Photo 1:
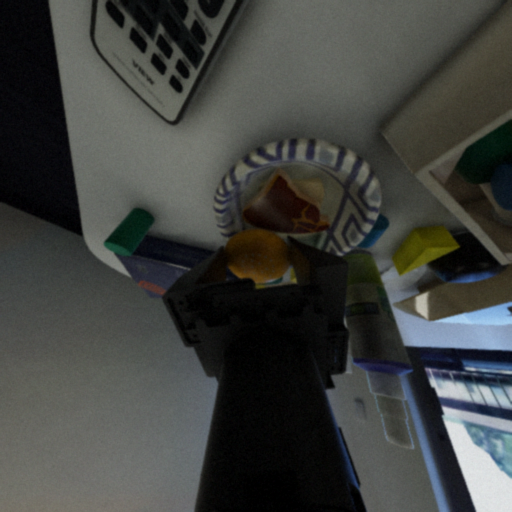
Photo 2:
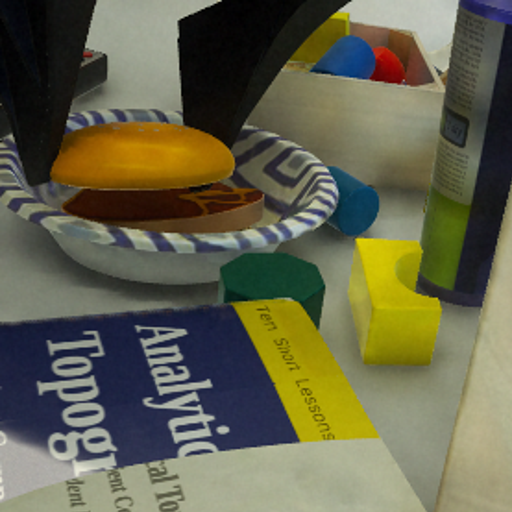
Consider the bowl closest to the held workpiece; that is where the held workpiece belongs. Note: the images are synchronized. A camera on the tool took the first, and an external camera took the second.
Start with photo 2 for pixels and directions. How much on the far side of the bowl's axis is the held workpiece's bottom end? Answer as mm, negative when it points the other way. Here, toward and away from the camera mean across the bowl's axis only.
-41
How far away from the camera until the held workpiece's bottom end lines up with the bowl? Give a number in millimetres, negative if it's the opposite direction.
41
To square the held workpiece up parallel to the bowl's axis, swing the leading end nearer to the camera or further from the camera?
further
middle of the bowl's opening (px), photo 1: (287, 229)
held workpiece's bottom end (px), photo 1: (257, 255)
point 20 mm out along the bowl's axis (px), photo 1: (287, 245)
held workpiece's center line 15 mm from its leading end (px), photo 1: (256, 264)
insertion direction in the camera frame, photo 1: [0.14, -0.82, 0.56]
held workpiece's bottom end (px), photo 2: (141, 176)
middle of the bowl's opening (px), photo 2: (172, 166)
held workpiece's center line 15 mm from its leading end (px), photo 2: (137, 139)
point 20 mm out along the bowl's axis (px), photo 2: (172, 124)
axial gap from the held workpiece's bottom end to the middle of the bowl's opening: 12 mm
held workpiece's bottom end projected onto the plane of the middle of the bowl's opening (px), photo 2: (141, 204)
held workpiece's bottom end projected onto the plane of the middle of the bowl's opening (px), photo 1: (258, 246)
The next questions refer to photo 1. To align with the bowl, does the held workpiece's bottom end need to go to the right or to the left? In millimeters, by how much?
right, 29 mm
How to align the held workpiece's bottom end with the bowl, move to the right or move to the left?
right
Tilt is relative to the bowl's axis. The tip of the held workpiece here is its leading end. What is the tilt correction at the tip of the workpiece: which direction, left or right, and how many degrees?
Right, 2°
